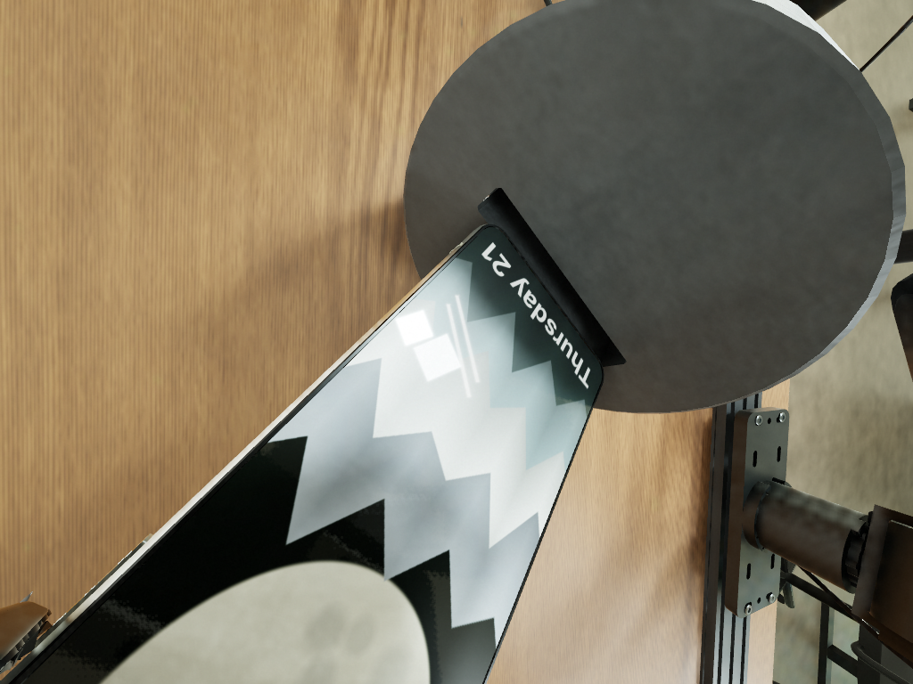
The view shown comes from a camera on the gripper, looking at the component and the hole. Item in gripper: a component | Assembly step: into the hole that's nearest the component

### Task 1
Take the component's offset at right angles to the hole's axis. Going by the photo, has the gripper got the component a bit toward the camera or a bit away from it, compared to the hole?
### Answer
A bit away from the camera, 4 mm.
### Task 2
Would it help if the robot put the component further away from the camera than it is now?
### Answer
No
